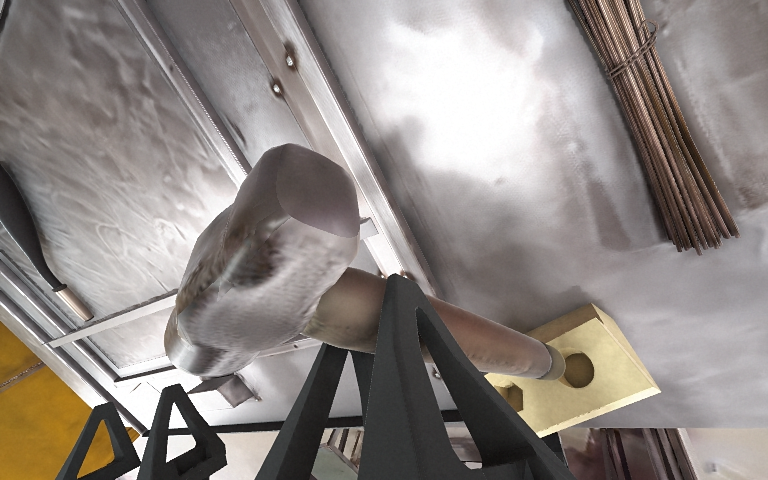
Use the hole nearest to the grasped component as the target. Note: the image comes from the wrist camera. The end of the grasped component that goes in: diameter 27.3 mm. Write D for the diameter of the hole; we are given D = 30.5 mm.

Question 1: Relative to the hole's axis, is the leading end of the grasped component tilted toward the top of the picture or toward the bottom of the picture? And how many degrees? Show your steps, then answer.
Leading end at [547, 362]
50 mm back along its center line: [522, 355]
If it were straight, that would be at [521, 351]
The difference has a component of 2.9 px toward the bottom of the picture
At about 1.45 px/mm, that's 2.9 / 1.45 = 2.0 mm
Its rear end leans asin(2.0 / 50) = 2° that way, so its leading end points toward the top of the picture
Answer: up, 2 degrees
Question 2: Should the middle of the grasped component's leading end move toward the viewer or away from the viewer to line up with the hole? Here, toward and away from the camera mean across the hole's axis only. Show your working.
Leading end at [547, 362], hole at [571, 367]
Gap along the axis ≈ 18.1 mm
Pushed straight in, it lands at [555, 365]
Its miss has a component of 15.9 px away from the viewer
Scale that way ≈ 1.44 px/mm
Offset = 15.9 / 1.44 = 11.0 mm
Answer: toward
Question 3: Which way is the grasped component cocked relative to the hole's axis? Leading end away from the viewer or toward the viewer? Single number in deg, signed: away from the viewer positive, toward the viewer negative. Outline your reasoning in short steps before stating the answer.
Leading end at [547, 362]
50 mm back along its center line: [522, 355]
If it were straight, that would be at [521, 351]
The difference has a component of 2.0 px toward the viewer
At about 1.53 px/mm, that's 2.0 / 1.53 = 1.3 mm
Its rear end leans asin(1.3 / 50) = 1° that way, so its leading end points away from the viewer
Answer: +1
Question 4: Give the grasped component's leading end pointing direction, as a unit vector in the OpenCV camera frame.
[0.71, 0.36, 0.60]
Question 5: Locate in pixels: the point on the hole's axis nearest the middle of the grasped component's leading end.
[564, 363]
